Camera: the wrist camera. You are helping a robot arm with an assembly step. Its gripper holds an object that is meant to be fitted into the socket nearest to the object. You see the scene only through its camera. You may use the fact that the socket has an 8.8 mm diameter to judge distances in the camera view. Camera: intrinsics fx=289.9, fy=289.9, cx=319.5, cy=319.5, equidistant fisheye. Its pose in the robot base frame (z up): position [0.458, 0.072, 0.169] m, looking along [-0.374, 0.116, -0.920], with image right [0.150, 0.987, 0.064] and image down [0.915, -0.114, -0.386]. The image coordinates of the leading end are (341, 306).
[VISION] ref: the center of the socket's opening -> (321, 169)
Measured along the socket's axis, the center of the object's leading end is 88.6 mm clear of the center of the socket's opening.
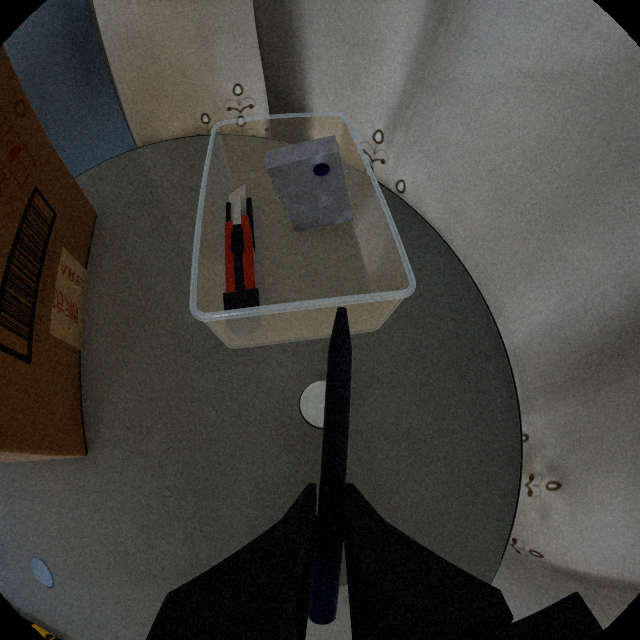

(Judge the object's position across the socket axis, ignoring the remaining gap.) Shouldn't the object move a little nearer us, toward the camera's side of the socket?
Yes
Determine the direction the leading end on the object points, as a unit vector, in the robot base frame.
[-0.98, 0.21, 0.03]
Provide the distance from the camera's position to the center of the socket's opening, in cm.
17.7 cm
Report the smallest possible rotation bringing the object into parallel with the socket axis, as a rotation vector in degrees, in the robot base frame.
[0, -2, 9]
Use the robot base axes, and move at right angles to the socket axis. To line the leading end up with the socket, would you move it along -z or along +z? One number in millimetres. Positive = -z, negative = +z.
-1.6
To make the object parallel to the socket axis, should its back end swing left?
No
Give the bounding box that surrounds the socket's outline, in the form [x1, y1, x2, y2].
[313, 164, 328, 175]
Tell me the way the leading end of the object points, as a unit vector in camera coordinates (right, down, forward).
[0.06, -0.93, 0.36]
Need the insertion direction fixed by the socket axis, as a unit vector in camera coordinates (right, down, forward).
[-0.09, -0.92, 0.38]
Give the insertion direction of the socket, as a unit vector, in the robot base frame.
[-1.00, 0.06, 0.00]
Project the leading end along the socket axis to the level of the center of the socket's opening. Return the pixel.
(321, 171)
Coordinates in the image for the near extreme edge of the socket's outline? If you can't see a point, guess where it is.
(320, 164)
